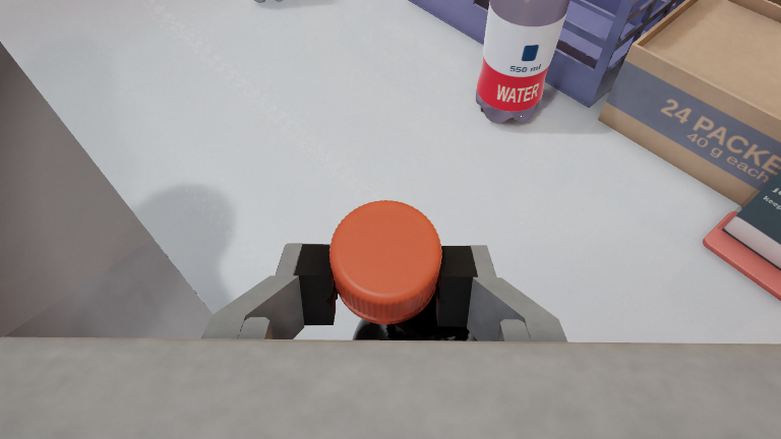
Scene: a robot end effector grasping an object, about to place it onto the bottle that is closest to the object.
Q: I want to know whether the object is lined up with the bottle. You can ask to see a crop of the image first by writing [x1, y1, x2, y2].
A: [270, 139, 570, 439]
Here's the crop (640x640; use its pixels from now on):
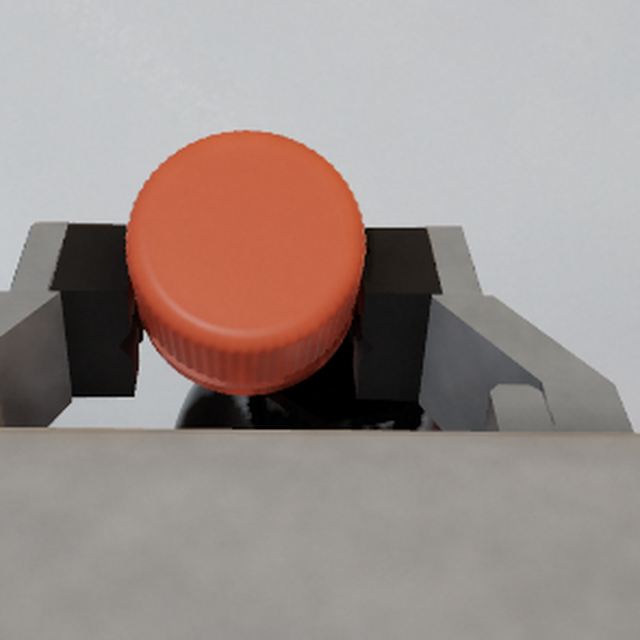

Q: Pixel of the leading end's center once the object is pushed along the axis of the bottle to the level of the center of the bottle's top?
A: x=248, y=311

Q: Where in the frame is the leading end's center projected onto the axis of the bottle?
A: x=343, y=326

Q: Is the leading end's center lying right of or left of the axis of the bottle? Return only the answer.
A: Left

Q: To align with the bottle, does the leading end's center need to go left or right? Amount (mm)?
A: Right, 13.2 mm

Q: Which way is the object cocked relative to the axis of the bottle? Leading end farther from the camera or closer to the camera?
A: Farther

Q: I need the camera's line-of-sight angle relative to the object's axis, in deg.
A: 18°

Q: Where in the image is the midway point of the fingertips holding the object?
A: x=247, y=258

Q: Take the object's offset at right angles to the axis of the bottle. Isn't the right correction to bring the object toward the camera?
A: Yes

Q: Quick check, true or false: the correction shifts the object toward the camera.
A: True

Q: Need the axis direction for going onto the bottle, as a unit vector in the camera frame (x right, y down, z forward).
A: [0.03, 0.55, 0.84]

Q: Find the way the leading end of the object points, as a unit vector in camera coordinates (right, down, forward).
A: [0.00, 0.41, 0.91]

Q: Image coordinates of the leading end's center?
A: x=246, y=286

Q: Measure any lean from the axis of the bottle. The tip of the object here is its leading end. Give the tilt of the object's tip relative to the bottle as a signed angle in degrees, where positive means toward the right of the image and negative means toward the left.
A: -2°

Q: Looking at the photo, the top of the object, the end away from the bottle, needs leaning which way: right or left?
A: left

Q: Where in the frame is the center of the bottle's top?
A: x=340, y=349
